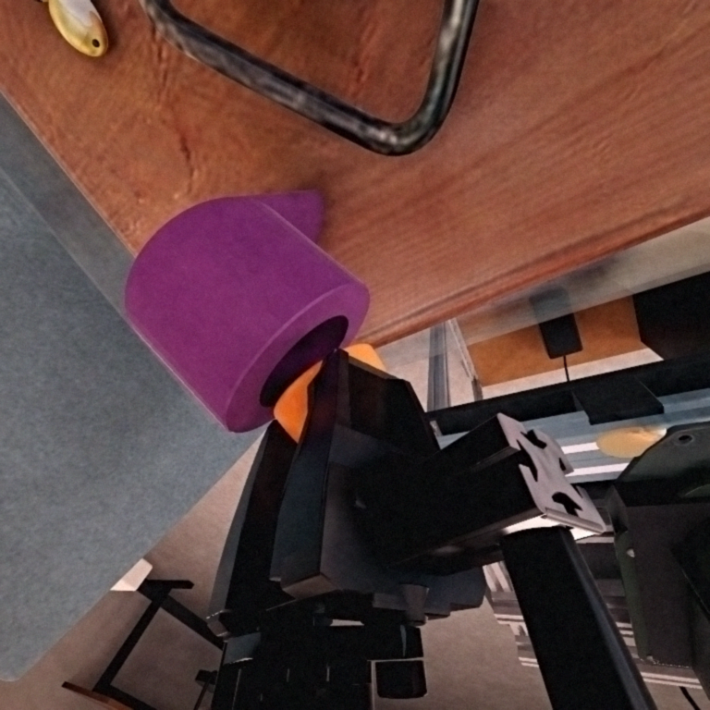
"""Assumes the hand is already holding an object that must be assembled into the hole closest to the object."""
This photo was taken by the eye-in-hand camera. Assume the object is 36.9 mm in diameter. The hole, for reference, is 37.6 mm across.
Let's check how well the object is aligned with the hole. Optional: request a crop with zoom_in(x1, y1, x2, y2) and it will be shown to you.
zoom_in(230, 260, 430, 460)
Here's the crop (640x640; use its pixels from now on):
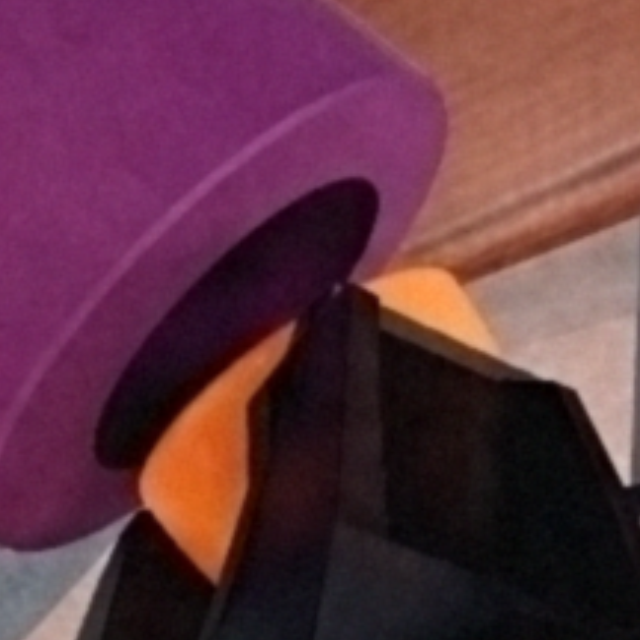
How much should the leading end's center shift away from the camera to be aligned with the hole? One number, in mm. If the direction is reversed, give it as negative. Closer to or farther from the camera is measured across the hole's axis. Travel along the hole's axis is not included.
-2.5
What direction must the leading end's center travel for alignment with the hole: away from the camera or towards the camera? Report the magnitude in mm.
2.5 mm towards
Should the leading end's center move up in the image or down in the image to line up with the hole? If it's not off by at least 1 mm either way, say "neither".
neither
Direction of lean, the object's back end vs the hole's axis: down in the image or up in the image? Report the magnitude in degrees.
10 deg down
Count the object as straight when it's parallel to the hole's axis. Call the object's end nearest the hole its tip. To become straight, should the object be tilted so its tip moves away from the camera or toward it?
It should be tilted so its tip moves toward the camera.
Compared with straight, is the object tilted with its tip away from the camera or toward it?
It's tilted with its tip away from the camera.
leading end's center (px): (296, 378)
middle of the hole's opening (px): (248, 328)
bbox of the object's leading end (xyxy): [132, 255, 440, 489]
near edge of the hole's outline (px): (197, 279)
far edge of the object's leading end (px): (329, 411)
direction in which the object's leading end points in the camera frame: [-0.59, -0.75, 0.30]
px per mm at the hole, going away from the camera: 3.0
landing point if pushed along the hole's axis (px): (251, 335)
